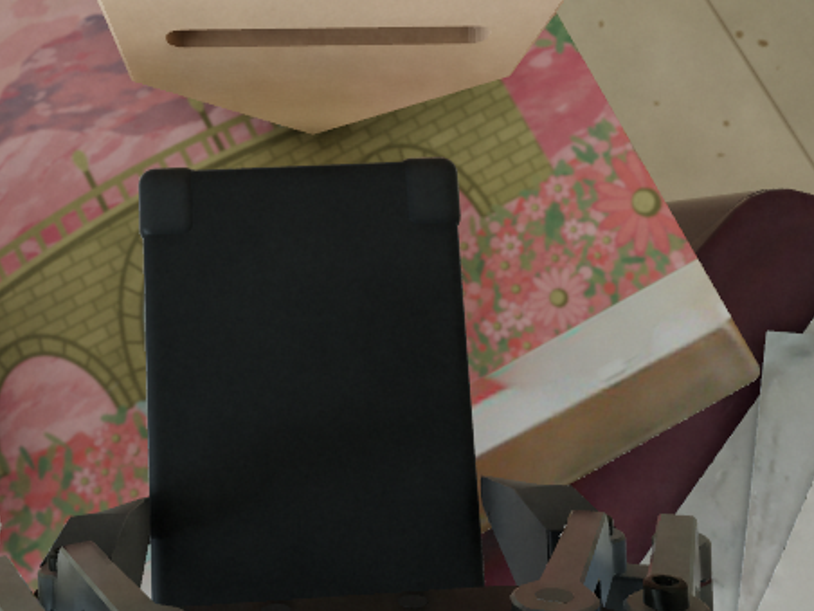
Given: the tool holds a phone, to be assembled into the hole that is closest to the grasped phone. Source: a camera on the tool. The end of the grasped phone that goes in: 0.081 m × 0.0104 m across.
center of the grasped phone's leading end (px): (297, 163)
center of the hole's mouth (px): (328, 37)
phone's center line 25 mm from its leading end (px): (302, 260)
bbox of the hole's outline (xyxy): [163, 25, 495, 47]
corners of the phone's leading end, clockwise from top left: (141, 165), (453, 152), (446, 161), (145, 174)
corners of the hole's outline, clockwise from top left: (163, 30), (495, 25), (484, 43), (168, 47)
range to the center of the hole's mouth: 24.2 cm
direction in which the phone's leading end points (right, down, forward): [-0.05, -0.99, 0.15]
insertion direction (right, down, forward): [-0.02, -0.99, 0.15]

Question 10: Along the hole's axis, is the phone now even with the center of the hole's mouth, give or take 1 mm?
no
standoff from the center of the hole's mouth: 31 mm
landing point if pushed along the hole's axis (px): (294, 47)
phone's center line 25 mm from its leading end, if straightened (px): (298, 260)

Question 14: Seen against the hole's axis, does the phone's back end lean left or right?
right

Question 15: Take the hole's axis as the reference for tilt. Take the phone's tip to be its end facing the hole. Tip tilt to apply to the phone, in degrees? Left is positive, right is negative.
-2°

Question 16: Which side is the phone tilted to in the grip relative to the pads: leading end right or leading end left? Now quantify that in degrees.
1° right

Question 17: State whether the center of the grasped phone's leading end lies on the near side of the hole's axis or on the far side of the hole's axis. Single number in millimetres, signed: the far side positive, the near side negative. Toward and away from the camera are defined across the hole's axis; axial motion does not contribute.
6

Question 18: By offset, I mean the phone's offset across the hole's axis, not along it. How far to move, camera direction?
6 mm toward the camera.

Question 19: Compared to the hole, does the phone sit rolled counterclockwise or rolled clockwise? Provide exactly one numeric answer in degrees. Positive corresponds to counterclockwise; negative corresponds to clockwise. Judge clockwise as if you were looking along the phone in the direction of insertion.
0
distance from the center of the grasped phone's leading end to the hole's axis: 11 mm
